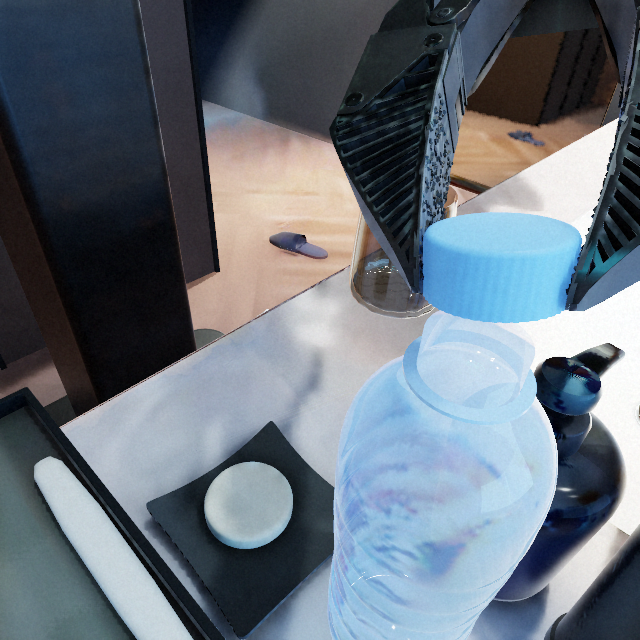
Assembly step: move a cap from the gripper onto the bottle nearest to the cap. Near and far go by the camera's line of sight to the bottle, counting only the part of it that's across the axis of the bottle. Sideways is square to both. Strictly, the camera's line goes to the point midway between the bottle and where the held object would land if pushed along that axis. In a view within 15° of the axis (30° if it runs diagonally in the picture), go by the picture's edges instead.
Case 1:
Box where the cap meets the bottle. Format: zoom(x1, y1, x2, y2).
zoom(370, 160, 640, 430)
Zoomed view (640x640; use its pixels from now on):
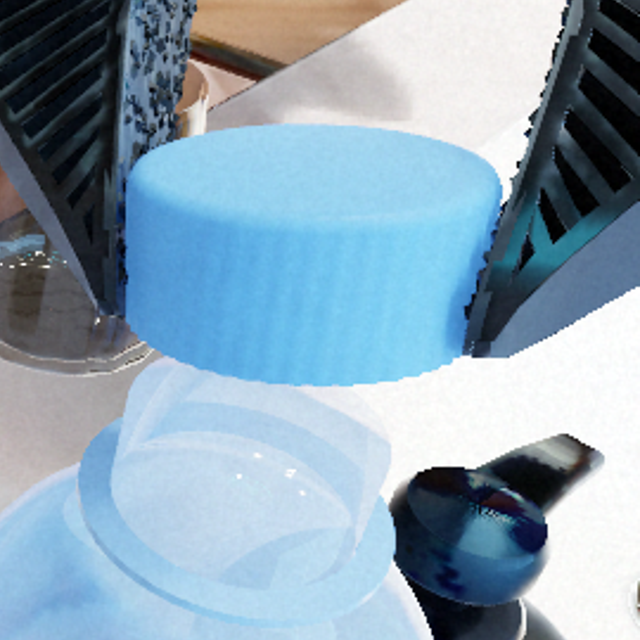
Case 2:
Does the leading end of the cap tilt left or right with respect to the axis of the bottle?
Right
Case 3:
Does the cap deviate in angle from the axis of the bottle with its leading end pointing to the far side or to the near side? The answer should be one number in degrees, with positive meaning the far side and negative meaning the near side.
-8.4
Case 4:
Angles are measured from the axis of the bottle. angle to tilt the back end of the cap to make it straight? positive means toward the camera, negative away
+8.4°
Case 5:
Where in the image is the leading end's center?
x=294, y=313
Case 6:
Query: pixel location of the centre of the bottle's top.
x=257, y=422
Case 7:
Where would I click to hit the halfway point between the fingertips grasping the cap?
x=276, y=380
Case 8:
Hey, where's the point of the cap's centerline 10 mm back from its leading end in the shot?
x=303, y=207
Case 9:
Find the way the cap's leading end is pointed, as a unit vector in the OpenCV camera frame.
[0.08, 0.90, 0.43]
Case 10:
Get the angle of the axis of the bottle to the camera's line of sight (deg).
53.0
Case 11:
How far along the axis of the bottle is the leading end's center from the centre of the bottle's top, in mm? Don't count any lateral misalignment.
12.9 mm
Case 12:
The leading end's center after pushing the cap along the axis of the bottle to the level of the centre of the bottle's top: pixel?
x=260, y=421
